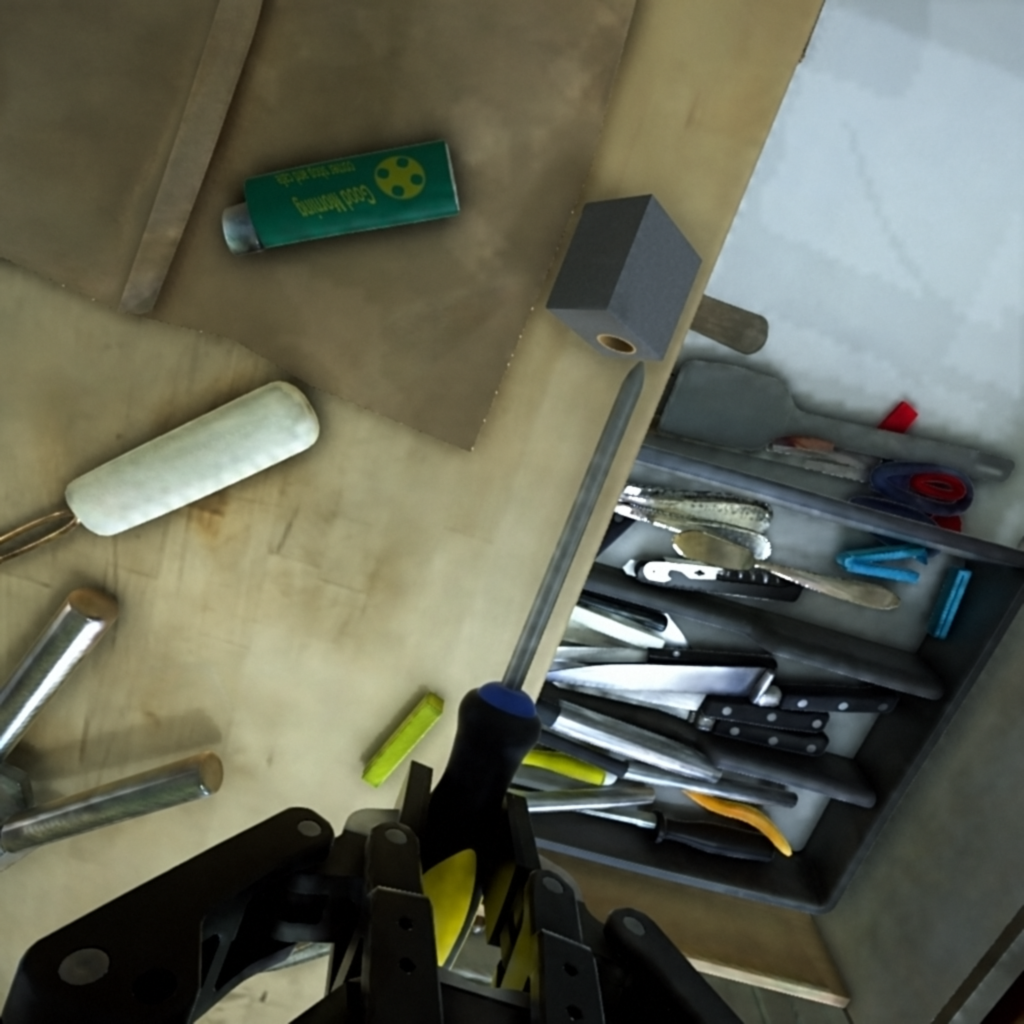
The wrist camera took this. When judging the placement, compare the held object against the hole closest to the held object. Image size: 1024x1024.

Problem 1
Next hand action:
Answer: Move the held object 9.4 mm left and 23.6 mm farther from the camera. Then guide it straight in.
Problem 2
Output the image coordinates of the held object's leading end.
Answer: (642, 361)
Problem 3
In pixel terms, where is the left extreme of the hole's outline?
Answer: (599, 338)
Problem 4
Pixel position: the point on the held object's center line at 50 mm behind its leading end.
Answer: (578, 521)
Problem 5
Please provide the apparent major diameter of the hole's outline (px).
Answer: 37 px
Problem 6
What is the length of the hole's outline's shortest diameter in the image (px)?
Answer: 12 px
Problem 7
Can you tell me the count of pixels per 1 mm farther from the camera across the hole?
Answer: 1.0
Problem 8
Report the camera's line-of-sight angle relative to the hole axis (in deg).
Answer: 72°
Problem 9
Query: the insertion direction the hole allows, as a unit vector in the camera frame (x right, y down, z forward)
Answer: [0.37, -0.93, 0.01]
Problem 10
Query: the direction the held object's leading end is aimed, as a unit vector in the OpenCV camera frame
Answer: [0.37, -0.93, 0.01]
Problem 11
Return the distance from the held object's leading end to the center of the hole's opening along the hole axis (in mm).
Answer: 10.0 mm
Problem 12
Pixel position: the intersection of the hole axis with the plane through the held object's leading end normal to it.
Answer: (605, 372)
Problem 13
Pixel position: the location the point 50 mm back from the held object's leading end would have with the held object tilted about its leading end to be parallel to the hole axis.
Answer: (579, 521)
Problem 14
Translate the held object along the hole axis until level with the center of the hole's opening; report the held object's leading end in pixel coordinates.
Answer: (654, 329)
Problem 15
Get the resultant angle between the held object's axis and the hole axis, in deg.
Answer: 0°
